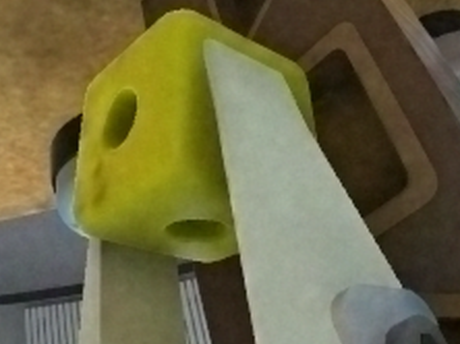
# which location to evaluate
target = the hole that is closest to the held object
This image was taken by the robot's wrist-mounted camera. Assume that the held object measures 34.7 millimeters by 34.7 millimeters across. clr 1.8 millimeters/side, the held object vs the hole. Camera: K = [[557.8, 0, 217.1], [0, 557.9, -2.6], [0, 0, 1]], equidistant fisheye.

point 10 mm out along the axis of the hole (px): (276, 148)
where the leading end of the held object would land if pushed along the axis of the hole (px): (285, 177)
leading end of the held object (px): (260, 169)
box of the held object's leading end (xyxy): [207, 66, 333, 265]
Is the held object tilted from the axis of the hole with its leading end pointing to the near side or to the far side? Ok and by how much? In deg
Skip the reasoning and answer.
near side, 5 degrees
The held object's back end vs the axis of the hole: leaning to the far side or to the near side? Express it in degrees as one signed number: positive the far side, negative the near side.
5
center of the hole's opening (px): (306, 159)
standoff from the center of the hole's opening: 0.83 cm
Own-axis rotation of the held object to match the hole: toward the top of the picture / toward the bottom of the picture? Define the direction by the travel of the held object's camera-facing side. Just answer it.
up
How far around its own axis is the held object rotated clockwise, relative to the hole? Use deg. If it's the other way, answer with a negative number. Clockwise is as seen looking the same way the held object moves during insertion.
12
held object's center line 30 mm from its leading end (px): (140, 127)
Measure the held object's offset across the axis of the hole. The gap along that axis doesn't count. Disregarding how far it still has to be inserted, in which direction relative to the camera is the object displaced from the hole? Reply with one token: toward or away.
away
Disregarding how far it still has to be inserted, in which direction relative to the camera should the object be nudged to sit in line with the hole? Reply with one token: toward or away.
toward
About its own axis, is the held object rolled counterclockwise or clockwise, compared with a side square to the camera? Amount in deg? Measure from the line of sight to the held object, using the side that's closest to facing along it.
counterclockwise, 34 degrees
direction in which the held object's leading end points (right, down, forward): [0.77, 0.42, 0.48]
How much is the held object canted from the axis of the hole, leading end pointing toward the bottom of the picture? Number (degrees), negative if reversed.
0
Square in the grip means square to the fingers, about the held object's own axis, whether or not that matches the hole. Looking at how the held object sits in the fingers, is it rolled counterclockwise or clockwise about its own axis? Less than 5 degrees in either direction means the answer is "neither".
clockwise
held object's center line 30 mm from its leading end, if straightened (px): (146, 131)
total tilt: 5 degrees
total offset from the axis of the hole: 0.66 cm
